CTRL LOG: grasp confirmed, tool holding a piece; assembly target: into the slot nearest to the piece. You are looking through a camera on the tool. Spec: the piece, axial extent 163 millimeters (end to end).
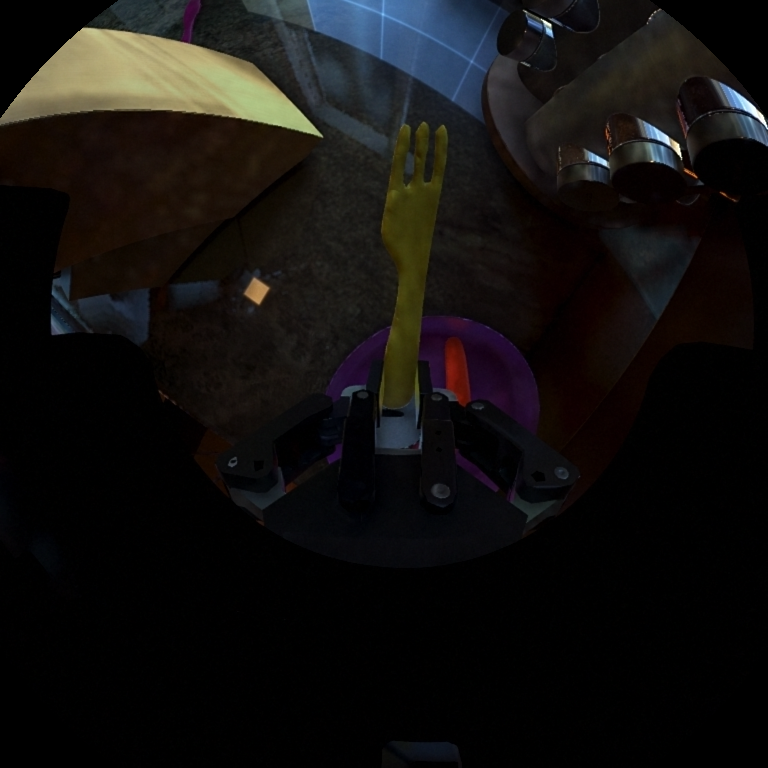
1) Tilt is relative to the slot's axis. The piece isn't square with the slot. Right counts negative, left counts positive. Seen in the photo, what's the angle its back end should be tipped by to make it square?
-6.2°

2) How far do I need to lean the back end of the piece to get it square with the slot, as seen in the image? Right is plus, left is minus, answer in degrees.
6.2°

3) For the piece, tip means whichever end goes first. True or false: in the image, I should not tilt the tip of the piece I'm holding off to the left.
False

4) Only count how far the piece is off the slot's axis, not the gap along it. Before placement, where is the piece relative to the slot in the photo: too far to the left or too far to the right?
It's too far to the right.
